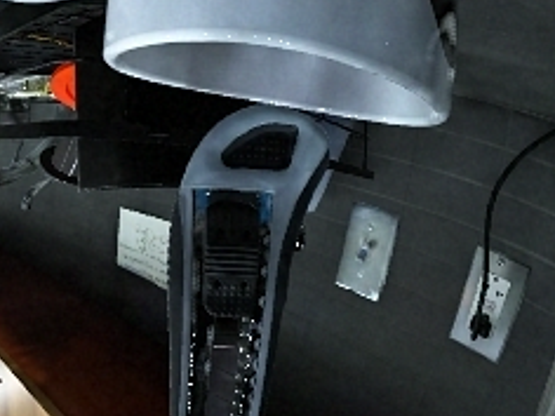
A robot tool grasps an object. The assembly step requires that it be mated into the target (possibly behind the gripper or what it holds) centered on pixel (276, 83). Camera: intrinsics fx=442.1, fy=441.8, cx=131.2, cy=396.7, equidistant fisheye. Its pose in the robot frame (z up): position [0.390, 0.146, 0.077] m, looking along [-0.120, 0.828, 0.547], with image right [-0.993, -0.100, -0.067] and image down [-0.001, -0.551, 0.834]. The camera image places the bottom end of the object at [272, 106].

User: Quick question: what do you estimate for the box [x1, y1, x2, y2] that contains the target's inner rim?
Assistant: [116, 42, 432, 120]
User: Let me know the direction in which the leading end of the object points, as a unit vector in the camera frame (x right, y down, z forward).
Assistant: [-0.01, -0.86, -0.51]
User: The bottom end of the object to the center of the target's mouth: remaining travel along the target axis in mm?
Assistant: 5.2 mm
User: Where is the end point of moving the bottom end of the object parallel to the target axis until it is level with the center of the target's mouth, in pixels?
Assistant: [274, 89]
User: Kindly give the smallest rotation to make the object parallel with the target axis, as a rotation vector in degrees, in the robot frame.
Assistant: [-3, 4, 0]
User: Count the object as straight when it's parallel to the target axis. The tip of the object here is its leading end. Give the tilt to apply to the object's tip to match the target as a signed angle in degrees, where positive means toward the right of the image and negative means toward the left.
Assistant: +5°
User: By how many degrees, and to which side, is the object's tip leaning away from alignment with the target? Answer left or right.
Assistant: 5 degrees, left
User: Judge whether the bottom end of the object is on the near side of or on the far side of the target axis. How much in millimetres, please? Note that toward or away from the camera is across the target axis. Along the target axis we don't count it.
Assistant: Can't tell exactly from this view: probably between 8.0 mm to the far side and 24.0 mm to the far side. I'd look again from closer, or from another side.
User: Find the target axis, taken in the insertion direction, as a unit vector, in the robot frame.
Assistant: [0.00, 0.00, -1.00]
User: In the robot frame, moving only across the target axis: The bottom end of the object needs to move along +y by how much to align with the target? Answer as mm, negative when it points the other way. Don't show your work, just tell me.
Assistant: -10.6
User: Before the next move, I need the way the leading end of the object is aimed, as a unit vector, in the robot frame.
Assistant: [0.07, 0.05, -1.00]
